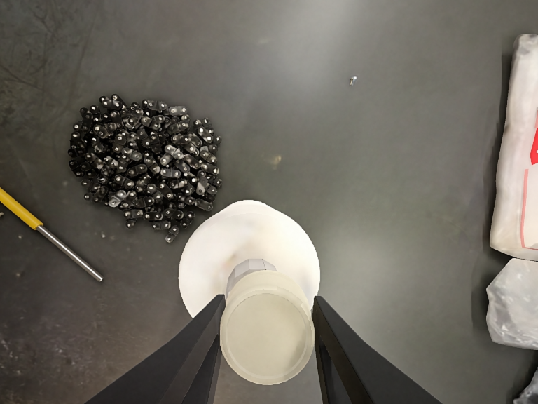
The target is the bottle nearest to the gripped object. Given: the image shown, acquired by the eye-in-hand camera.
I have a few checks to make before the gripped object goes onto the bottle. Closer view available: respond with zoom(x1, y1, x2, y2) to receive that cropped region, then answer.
zoom(170, 230, 330, 390)
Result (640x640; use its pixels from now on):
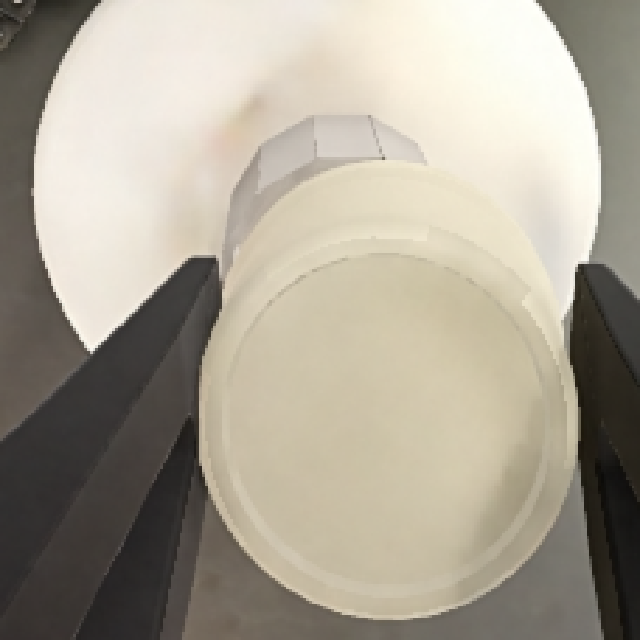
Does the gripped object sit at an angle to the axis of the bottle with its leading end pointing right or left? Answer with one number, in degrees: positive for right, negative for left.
6
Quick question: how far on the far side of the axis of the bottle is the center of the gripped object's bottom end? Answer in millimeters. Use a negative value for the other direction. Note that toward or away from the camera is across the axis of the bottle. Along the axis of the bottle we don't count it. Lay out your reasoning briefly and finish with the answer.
Leading end at x=390, y=327, bottle at x=346, y=279
Gap along the axis ≈ 8.3 mm
Pushed straight on, it lands at x=383, y=296
Its miss has a component of 24.5 px away from the camera
Scale that way ≈ 7.66 px/mm
Offset = 24.5 / 7.66 = 3.2 mm
So: 3.2
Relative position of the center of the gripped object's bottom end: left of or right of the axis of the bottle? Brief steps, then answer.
Leading end at x=390, y=327, bottle at x=346, y=279
Gap along the axis ≈ 8.3 mm
Pushed straight on, it lands at x=383, y=296
Its miss has a component of 33.2 px right
Scale that way ≈ 7.87 px/mm
Offset = 33.2 / 7.87 = 4.2 mm
So: Right
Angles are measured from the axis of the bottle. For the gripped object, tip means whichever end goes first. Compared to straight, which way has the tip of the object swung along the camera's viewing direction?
Away from the camera
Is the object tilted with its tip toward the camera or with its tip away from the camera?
It's tilted 8° with its tip away from the camera.
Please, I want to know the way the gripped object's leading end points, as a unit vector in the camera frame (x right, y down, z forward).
[0.01, 0.09, 1.00]
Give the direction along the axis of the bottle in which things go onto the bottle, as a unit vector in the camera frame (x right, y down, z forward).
[-0.11, -0.03, 0.99]
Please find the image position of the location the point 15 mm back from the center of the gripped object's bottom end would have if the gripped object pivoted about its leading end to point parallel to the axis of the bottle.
x=405, y=396
